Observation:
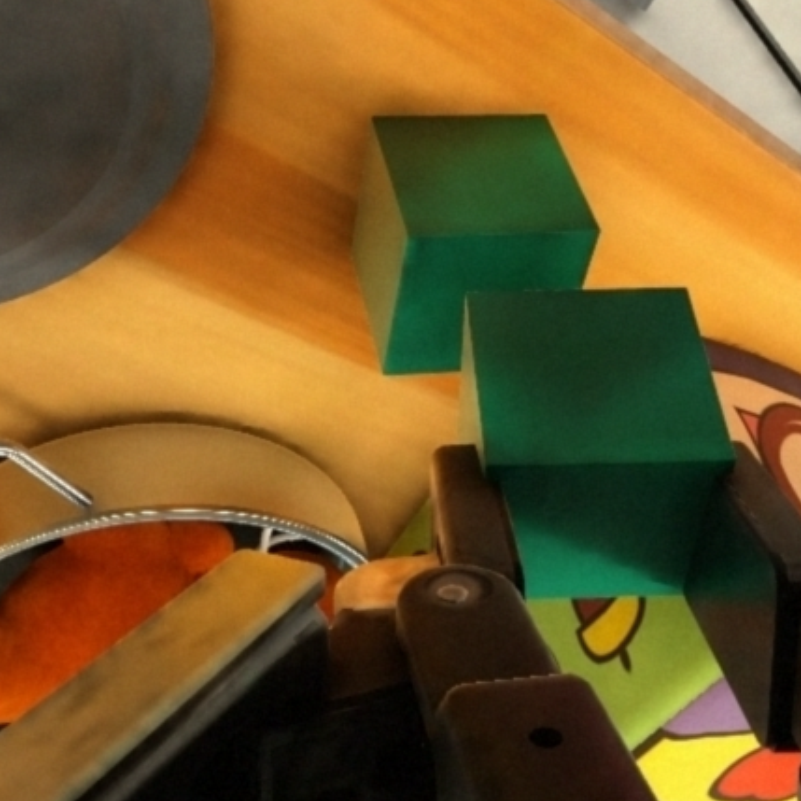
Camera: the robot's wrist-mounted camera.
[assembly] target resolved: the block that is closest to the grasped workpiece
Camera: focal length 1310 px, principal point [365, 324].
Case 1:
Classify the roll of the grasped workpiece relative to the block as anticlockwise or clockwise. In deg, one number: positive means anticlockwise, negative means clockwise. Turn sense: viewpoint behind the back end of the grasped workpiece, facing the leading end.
7

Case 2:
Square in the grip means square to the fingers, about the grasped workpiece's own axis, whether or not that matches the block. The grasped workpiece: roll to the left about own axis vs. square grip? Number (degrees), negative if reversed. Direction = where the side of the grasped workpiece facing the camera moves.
0

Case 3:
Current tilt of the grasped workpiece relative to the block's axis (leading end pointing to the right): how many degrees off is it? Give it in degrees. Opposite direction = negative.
9

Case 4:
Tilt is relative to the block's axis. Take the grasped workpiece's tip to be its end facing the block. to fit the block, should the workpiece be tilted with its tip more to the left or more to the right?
left

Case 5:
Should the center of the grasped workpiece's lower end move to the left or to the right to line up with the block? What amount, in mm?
Left, 8 mm

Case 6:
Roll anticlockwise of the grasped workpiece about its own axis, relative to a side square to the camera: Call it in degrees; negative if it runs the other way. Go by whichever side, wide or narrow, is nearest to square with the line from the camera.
-13

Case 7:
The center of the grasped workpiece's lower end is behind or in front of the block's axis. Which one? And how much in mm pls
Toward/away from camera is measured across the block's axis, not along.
In front, 3 mm

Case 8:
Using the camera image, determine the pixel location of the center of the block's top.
[488, 306]

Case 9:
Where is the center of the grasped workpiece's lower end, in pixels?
[566, 362]

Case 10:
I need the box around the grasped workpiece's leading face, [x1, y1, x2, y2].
[456, 284, 688, 431]

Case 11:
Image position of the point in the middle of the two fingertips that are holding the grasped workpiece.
[586, 503]

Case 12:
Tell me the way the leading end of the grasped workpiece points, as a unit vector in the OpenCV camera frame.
[-0.03, -0.72, 0.70]

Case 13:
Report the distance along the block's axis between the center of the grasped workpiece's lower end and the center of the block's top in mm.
18 mm

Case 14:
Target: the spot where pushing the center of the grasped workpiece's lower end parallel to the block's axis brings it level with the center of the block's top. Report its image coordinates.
[530, 274]

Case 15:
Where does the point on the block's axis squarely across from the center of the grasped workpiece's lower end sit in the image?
[520, 395]
